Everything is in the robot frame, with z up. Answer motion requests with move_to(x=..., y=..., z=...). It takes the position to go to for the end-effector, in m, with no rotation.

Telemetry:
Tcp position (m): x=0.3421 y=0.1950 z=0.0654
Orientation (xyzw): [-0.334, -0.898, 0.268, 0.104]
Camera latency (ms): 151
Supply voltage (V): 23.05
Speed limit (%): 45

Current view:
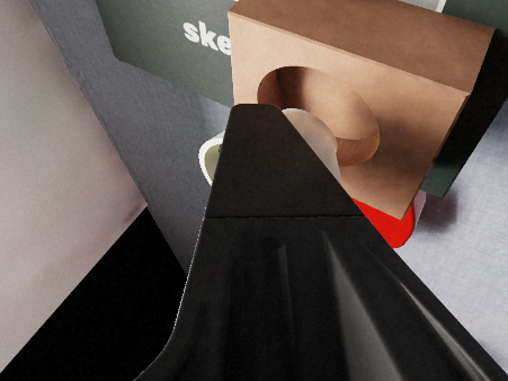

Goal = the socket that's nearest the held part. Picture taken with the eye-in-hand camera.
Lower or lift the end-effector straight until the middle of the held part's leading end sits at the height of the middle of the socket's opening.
move_to(x=0.3421, y=0.1950, z=0.0606)
